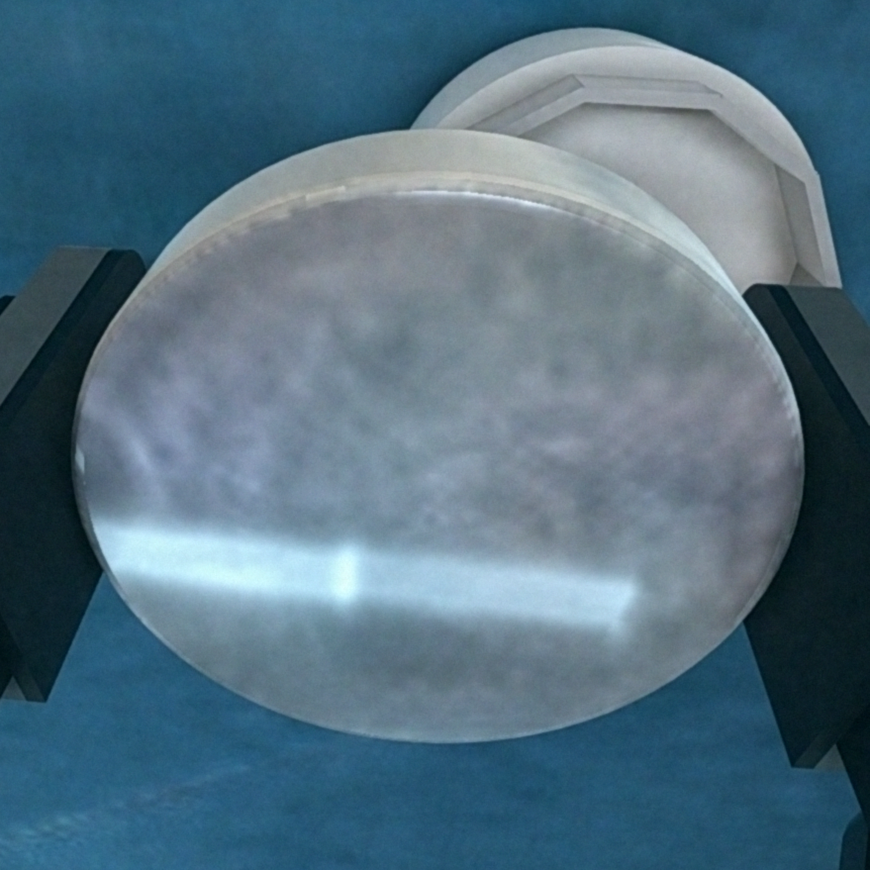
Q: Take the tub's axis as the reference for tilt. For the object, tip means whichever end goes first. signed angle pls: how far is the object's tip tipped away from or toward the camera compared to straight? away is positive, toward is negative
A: -3°
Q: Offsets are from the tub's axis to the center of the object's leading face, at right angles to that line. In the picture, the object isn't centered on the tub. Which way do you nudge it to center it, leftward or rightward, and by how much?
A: Rightward, 19.8 mm
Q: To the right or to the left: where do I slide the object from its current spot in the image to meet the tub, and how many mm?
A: To the right, 19.8 mm
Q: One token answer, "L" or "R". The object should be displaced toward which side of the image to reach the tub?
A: R
